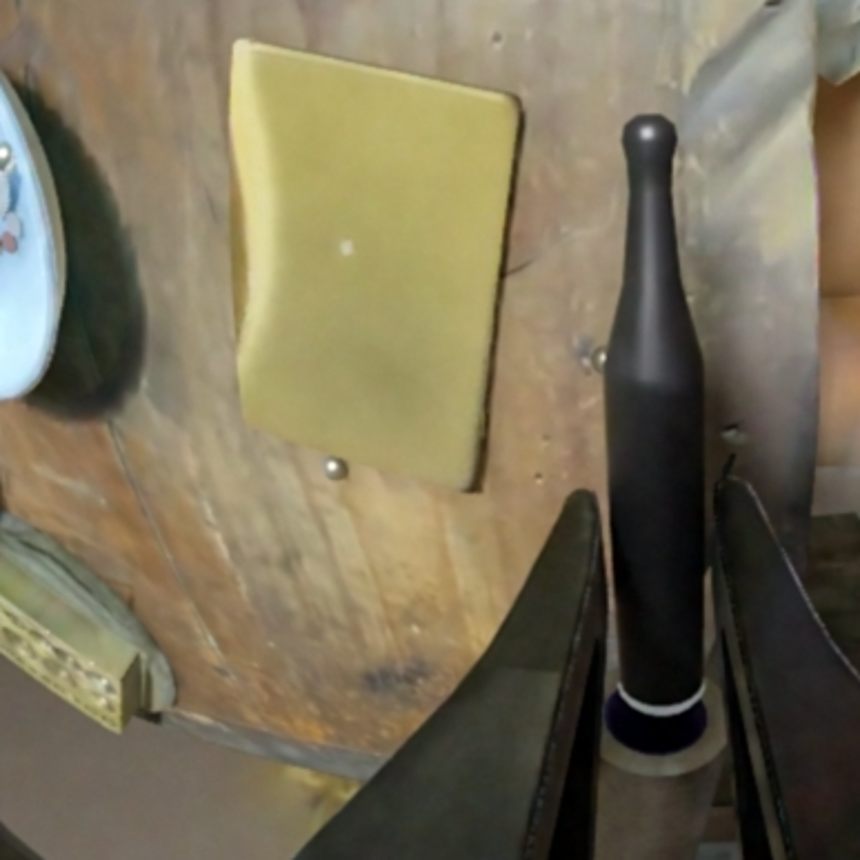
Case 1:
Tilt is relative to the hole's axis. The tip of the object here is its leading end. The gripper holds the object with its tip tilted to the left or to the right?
The tip is tilted to the right.
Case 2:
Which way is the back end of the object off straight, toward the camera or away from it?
Away from the camera, by 7.5°.
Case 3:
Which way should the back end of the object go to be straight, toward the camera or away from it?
Toward the camera, by 7.5°.
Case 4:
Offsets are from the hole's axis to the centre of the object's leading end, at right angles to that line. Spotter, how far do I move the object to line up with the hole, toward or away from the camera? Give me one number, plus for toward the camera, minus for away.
-3.0 mm
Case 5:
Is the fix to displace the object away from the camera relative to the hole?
Yes
